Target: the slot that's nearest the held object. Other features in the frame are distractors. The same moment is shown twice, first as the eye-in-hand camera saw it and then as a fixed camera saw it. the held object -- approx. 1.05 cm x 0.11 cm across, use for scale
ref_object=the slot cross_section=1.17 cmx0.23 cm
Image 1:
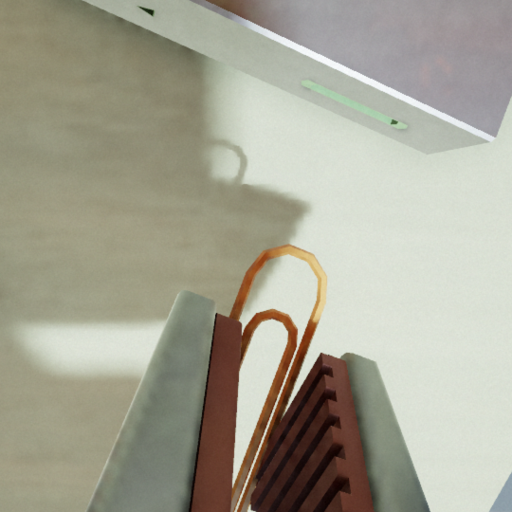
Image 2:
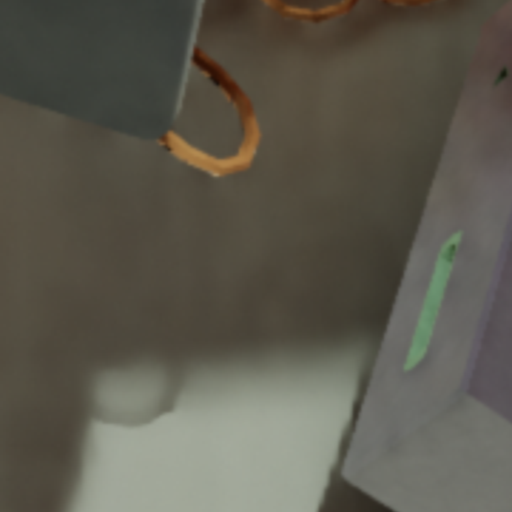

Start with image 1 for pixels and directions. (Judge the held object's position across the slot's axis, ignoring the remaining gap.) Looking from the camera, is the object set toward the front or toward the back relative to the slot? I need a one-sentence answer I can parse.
It is set toward the front.
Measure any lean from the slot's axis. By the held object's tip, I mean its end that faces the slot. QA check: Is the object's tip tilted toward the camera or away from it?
The tip is tilted 4° away from the camera.
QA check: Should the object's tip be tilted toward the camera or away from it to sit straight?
The tip should be tilted 4° toward the camera.
